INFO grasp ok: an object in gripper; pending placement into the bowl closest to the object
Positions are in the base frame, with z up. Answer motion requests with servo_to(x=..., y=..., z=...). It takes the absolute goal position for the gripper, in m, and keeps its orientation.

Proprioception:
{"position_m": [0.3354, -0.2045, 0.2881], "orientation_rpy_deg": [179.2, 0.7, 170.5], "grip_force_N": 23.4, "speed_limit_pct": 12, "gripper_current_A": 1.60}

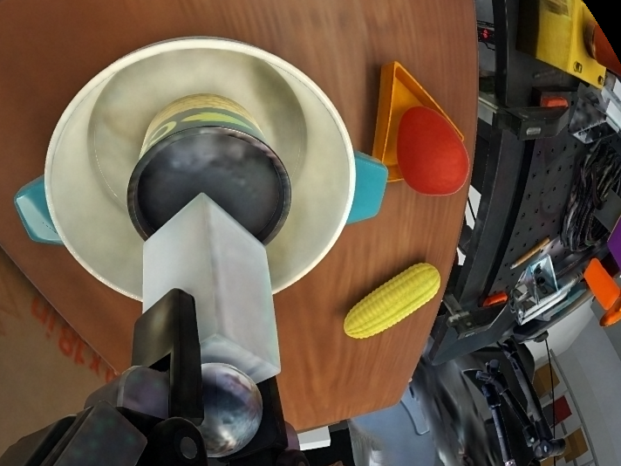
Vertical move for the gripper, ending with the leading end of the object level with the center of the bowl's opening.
servo_to(x=0.3354, y=-0.2045, z=0.2812)
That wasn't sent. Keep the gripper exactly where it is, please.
servo_to(x=0.3354, y=-0.2045, z=0.2881)
